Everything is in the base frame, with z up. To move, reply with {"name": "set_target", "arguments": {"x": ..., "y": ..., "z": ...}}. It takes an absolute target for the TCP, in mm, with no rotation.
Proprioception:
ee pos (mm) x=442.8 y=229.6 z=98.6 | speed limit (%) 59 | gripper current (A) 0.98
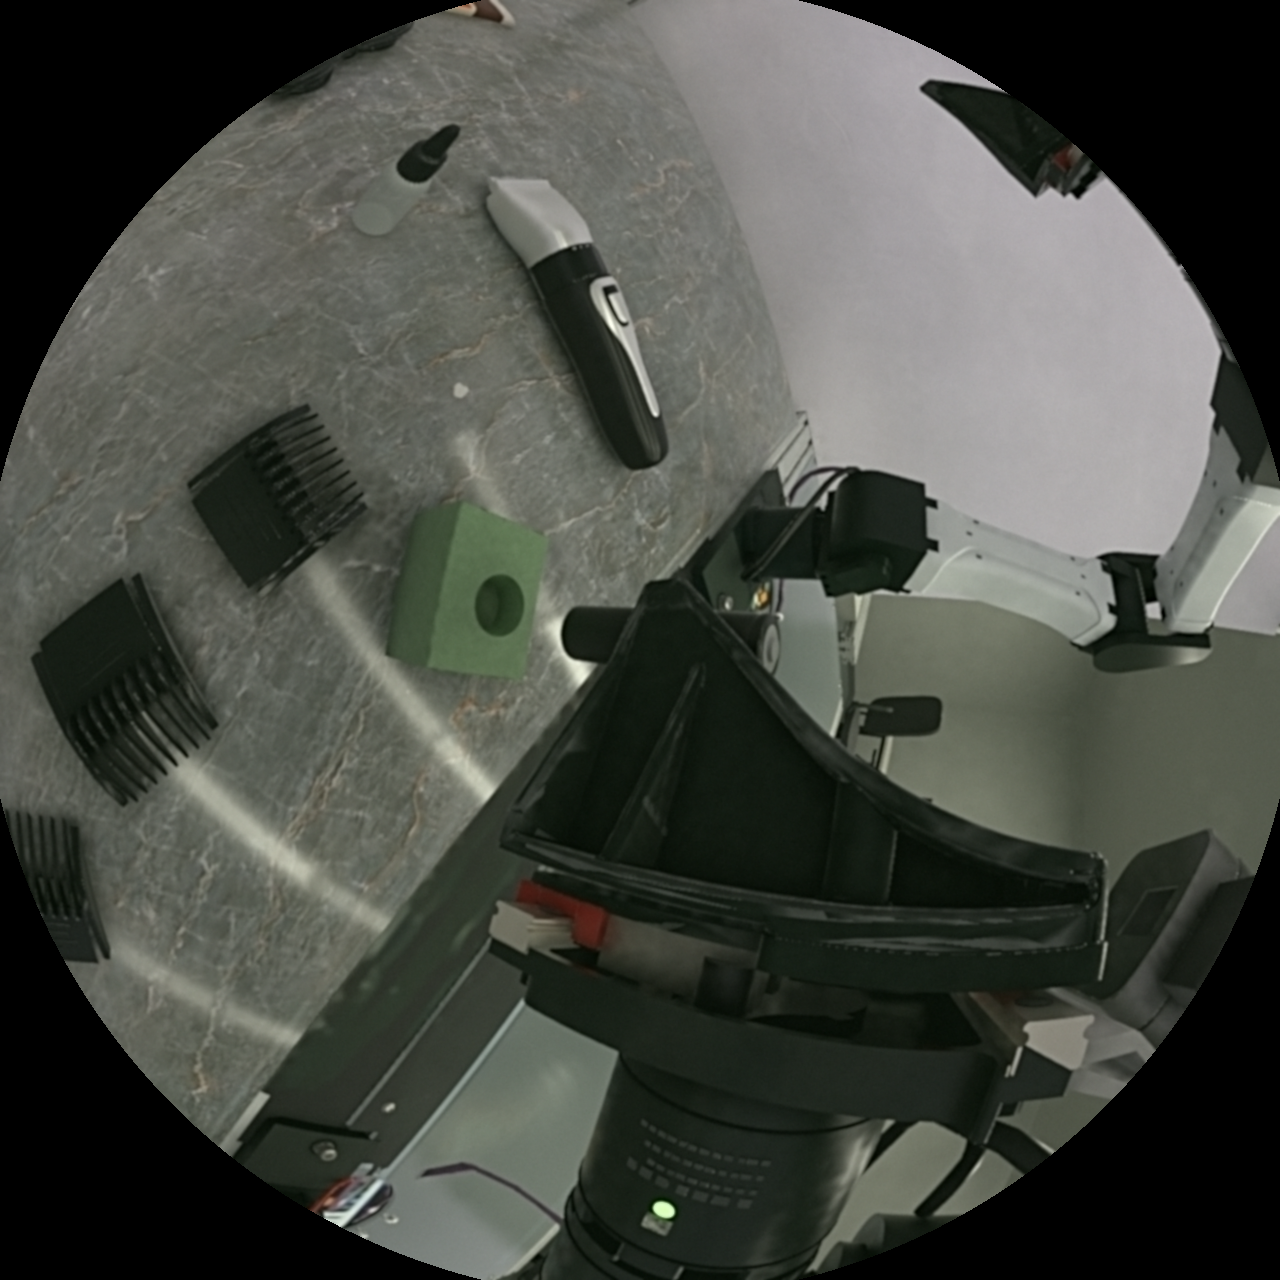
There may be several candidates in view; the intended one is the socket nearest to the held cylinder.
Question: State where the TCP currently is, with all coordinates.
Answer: x=442.8 y=229.6 z=98.6

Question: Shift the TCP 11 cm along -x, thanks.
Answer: {"name": "set_target", "arguments": {"x": 332.8, "y": 229.6, "z": 98.6}}

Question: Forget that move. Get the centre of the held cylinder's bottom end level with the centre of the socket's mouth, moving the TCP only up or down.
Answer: {"name": "set_target", "arguments": {"x": 442.8, "y": 229.6, "z": 77.7}}
